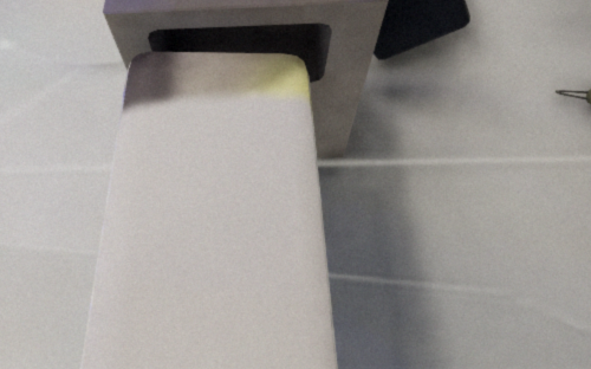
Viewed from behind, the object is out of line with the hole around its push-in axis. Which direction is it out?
Clockwise
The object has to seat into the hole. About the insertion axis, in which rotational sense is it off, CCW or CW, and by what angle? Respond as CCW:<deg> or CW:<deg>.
CW:6
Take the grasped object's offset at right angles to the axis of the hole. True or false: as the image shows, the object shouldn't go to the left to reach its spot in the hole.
True
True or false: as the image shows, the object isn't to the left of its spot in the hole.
False
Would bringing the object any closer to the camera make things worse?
No
